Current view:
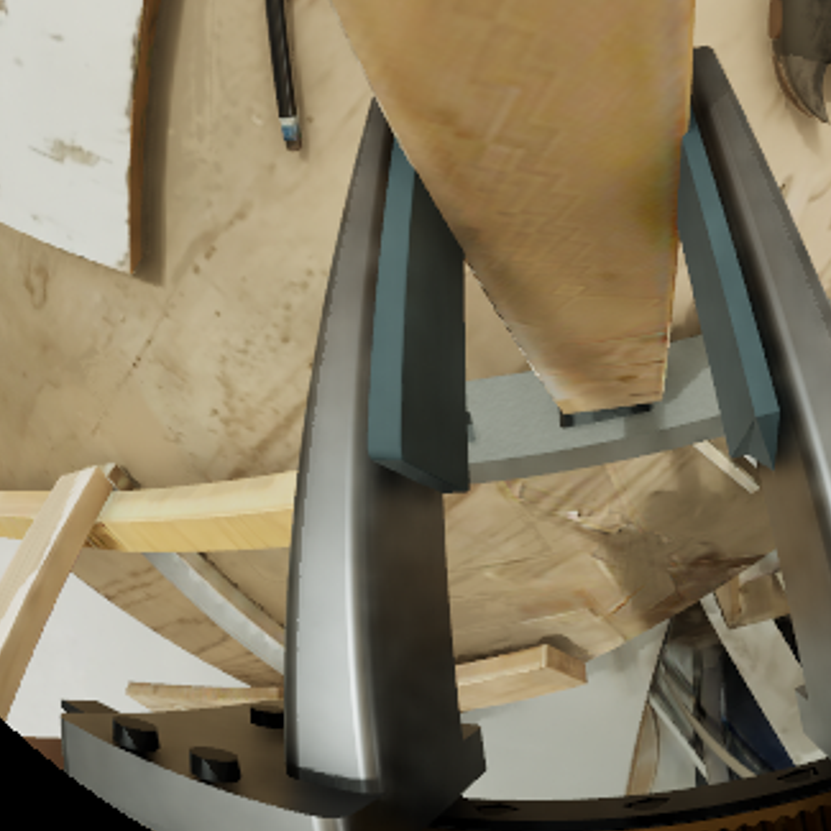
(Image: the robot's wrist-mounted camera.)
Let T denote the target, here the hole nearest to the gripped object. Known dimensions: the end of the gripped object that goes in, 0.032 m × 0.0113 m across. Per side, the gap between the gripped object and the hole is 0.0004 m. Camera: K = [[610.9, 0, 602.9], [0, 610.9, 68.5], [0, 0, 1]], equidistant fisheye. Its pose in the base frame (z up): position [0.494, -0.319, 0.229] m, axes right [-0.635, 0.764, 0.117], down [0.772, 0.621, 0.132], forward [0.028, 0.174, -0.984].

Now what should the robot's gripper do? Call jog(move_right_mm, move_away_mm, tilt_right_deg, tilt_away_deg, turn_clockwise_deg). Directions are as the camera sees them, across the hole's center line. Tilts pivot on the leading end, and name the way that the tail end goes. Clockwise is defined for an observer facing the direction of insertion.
jog(-3.3, 1.9, 0, 5, -4)
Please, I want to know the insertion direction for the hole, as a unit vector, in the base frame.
[0.53, 0.63, -0.57]
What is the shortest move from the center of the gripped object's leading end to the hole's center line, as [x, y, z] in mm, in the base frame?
[1.9, -2.9, -1.4]
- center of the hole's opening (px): (603, 404)
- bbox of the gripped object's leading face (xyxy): [562, 369, 662, 413]
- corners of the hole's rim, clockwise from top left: (554, 397), (645, 379), (653, 410), (560, 429)
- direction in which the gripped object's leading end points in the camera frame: [0.06, 0.67, 0.74]
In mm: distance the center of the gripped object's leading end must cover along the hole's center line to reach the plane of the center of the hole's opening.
Can't tell exactly at this size: roughly 1 to 24 mm. A closer look would settle it.
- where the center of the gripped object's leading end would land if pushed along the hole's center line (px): (614, 406)
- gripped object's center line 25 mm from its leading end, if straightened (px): (604, 368)
